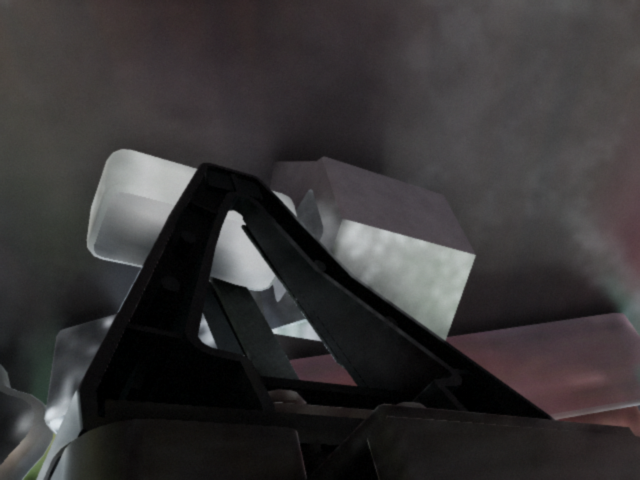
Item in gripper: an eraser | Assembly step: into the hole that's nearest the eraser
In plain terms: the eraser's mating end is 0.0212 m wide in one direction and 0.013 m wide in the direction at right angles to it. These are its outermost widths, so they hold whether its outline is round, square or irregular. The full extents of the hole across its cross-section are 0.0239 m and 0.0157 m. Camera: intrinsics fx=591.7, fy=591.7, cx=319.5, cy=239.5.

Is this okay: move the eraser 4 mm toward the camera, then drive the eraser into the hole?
Yes. It's already straight, so go ahead.
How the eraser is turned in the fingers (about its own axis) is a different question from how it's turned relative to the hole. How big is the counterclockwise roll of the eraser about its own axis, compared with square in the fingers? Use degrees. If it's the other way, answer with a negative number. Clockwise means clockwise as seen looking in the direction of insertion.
-1
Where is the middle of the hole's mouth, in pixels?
[293, 245]
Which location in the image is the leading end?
[283, 246]
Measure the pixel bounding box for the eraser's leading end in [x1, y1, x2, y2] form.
[264, 199, 306, 293]
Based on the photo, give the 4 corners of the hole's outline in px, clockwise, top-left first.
[311, 185], [324, 232], [276, 305], [267, 257]
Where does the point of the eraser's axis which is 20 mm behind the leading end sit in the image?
[202, 227]
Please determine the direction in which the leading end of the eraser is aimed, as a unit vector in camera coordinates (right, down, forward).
[0.87, 0.22, 0.45]
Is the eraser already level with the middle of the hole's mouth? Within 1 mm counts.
yes
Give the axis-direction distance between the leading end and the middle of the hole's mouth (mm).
1 mm
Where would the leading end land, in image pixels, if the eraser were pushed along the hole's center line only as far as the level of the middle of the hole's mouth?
[286, 247]
